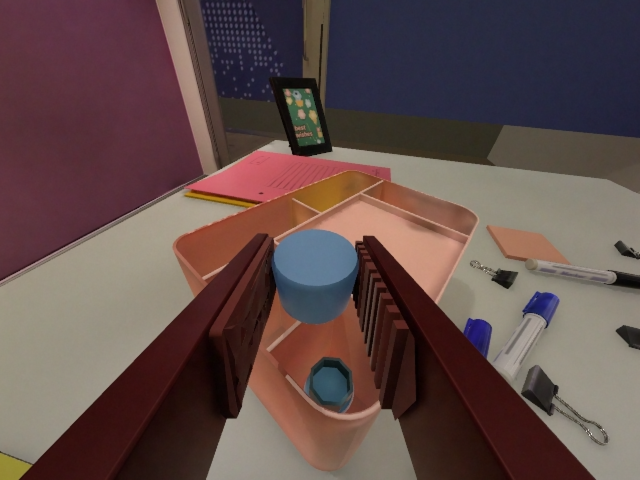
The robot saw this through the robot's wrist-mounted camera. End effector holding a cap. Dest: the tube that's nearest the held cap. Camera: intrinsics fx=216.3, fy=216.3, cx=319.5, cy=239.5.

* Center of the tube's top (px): [331, 379]
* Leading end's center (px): [314, 294]
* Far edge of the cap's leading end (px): [319, 270]
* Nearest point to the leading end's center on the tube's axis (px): [342, 326]
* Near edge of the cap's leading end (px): [308, 326]
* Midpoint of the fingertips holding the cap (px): [315, 264]
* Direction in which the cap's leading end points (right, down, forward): [-0.03, 0.78, 0.62]
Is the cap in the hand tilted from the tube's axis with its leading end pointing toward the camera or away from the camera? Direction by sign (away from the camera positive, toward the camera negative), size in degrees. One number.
1
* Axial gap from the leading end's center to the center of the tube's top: 43.7 mm
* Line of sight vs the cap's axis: 37 deg
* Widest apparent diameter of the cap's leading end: 68 px
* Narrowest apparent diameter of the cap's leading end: 56 px
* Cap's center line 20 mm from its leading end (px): [315, 255]
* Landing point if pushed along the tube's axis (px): [311, 350]
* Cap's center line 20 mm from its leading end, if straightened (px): [317, 254]
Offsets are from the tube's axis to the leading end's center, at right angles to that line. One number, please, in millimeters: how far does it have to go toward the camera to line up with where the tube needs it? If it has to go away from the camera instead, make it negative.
+11.1 mm
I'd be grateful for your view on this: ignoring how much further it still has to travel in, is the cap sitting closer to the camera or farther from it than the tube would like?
farther
